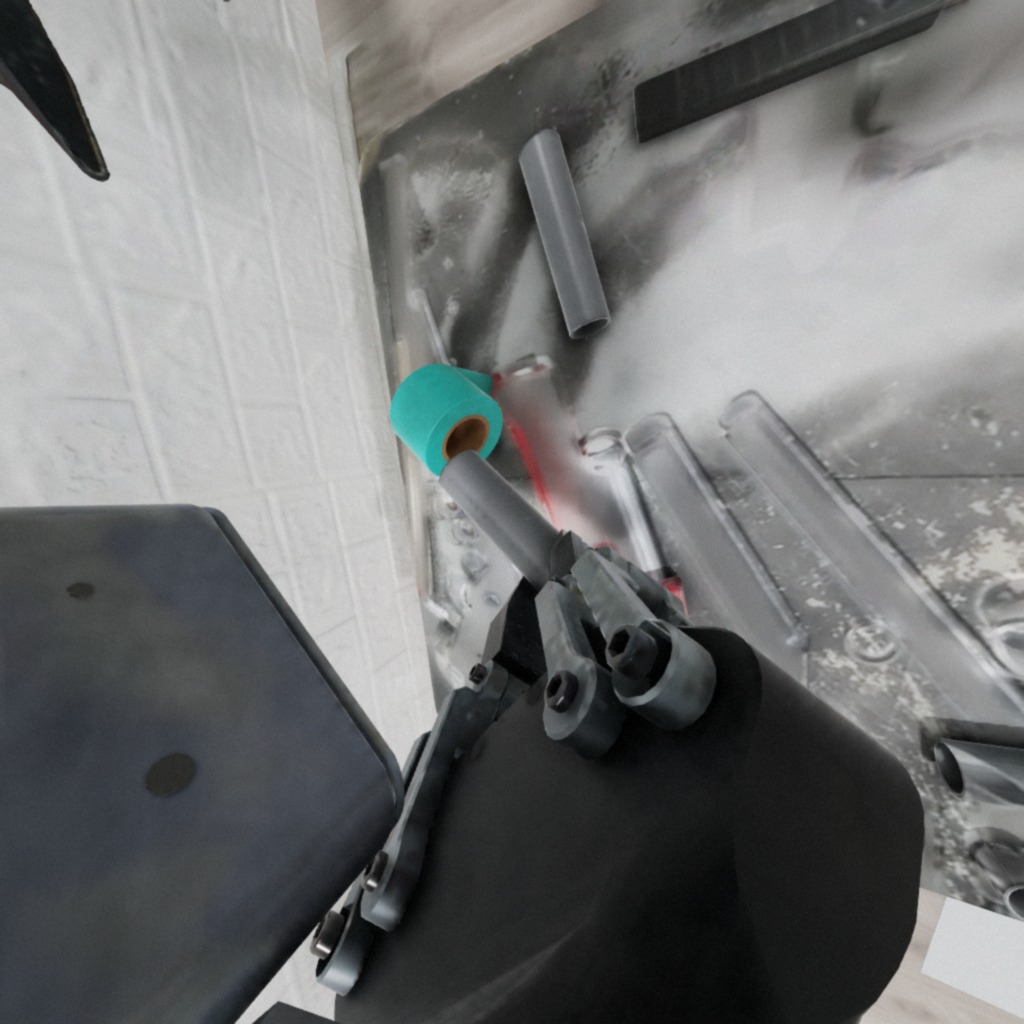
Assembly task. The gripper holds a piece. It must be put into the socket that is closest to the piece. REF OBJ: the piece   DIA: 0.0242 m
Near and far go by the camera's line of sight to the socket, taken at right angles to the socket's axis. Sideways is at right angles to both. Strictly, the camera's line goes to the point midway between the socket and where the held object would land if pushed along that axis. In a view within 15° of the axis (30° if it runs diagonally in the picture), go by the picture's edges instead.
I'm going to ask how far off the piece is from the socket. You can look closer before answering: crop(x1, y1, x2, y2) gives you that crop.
crop(330, 340, 580, 590)
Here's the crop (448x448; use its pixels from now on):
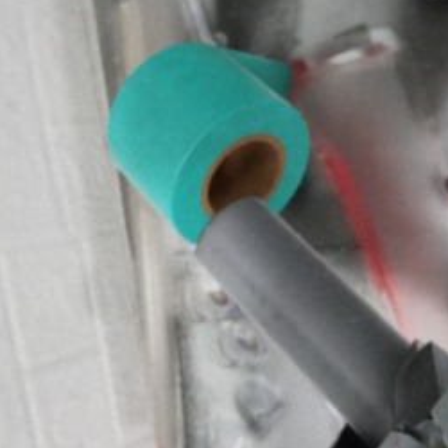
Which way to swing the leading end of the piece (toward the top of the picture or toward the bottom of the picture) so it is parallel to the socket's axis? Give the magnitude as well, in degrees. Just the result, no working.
0 degrees
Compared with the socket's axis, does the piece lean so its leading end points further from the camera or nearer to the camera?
Nearer
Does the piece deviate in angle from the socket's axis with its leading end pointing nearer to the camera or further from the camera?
Nearer
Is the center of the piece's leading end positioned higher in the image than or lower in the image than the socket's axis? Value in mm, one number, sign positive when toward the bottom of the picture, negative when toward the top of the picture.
13
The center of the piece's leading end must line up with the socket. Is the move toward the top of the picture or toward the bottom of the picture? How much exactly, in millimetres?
13 mm up
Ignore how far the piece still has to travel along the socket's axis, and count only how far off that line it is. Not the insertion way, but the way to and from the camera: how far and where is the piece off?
4 mm too close to the camera
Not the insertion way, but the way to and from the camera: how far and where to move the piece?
4 mm farther from the camera
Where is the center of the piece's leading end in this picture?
[232, 233]
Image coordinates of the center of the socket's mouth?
[244, 179]
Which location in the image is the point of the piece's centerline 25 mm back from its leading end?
[291, 293]
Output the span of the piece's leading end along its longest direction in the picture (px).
89
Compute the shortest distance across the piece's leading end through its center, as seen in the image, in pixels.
48
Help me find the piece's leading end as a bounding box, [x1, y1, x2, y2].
[195, 196, 267, 268]
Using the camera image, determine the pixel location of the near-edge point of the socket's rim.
[224, 157]
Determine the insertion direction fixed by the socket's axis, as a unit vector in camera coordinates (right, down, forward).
[-0.64, -0.63, 0.43]
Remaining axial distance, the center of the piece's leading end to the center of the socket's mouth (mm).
13 mm
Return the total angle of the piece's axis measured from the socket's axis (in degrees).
4
